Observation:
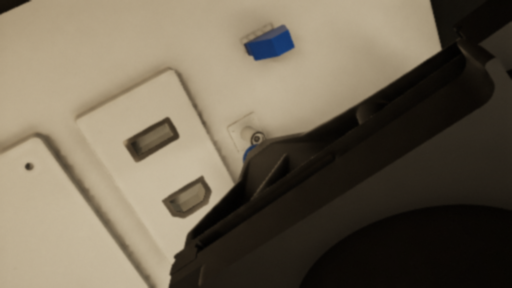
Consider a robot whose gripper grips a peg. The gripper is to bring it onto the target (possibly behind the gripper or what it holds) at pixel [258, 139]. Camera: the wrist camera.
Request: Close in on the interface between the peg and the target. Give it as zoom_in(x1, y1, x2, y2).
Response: zoom_in(190, 90, 290, 190)
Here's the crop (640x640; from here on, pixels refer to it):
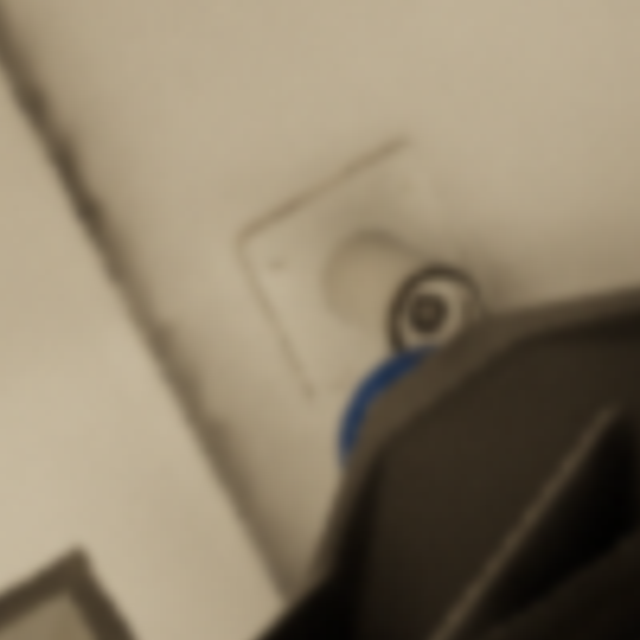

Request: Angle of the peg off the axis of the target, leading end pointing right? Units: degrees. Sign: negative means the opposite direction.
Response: 4.9

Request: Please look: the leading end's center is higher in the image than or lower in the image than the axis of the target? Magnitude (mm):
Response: lower, 5.2 mm

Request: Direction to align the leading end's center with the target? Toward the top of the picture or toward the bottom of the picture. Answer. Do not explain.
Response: up

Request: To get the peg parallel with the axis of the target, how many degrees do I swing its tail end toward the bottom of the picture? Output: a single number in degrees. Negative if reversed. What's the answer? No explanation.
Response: 1.3

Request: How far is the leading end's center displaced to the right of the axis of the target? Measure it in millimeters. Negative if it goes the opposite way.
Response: -6.7

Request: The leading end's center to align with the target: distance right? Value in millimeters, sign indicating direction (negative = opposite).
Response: 6.7
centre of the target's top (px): (439, 319)
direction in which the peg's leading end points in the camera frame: [-0.31, -0.23, 0.92]
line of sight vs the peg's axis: 24.1 degrees
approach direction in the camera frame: [-0.39, -0.24, 0.89]
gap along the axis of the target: 13.5 mm
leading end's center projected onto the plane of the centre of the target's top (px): (361, 391)
